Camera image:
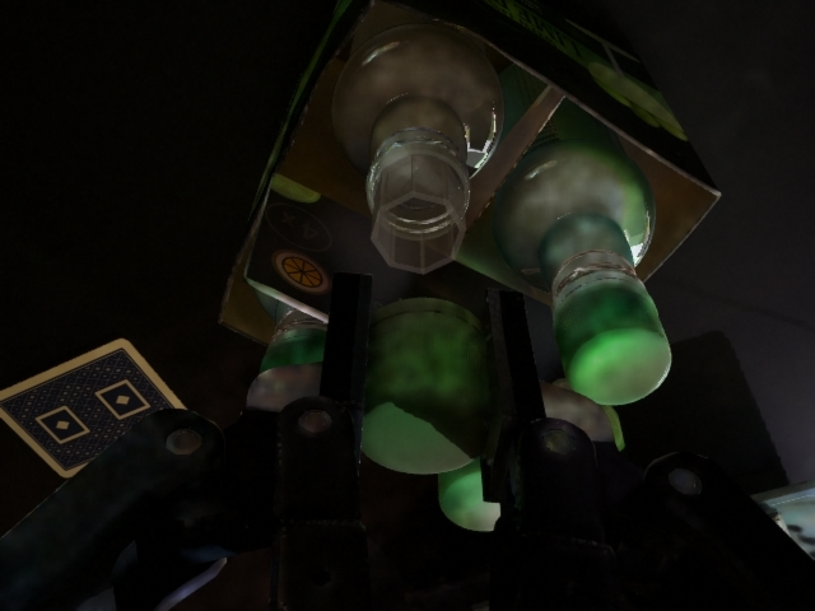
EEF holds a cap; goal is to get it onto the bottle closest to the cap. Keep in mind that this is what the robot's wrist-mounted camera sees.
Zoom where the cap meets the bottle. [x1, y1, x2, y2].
[240, 100, 580, 440]
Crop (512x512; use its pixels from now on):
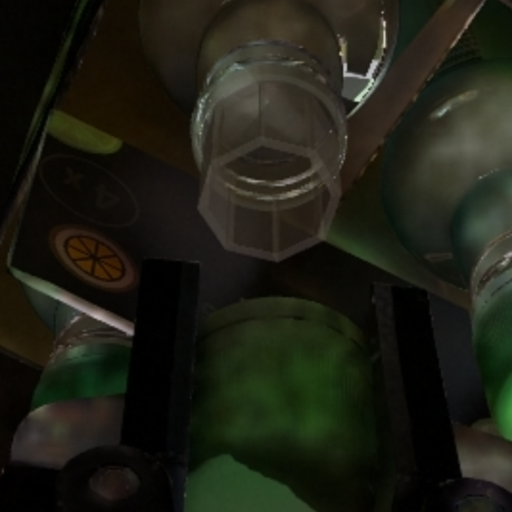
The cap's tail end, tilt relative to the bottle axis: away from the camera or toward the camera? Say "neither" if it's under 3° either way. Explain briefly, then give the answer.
Leading end at (276, 363)
20 mm back along its center line: (276, 487)
If it were straight, that would be at (277, 466)
The difference has a component of 23.0 px away from the camera
At about 6.34 px/mm, that's 23.0 / 6.34 = 3.6 mm
Its tail end leans asin(3.6 / 20) = 10° that way, so its leading end points toward the camera
Final answer: away
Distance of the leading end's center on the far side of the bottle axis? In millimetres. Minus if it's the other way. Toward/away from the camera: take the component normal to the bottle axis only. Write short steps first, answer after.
Leading end at (276, 363), bottle at (269, 201)
Gap along the axis ≈ 26.8 mm
Pushed straight on, it lands at (275, 254)
Its miss has a component of 53.5 px away from the camera
Scale that way ≈ 5.92 px/mm
Offset = 53.5 / 5.92 = 9.0 mm
Final answer: 9.0
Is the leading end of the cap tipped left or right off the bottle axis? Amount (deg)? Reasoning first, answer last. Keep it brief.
Leading end at (276, 363)
20 mm back along its center line: (276, 487)
If it were straight, that would be at (277, 466)
The difference has a component of 1.8 px left
At about 8.46 px/mm, that's 1.8 / 8.46 = 0.2 mm
Its tail end leans asin(0.2 / 20) = 1° that way, so its leading end points right
Final answer: right, 1°
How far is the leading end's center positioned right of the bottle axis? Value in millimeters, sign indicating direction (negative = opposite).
0.9
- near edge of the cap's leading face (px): (276, 295)
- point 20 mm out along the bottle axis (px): (269, 277)
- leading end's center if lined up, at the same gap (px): (269, 306)
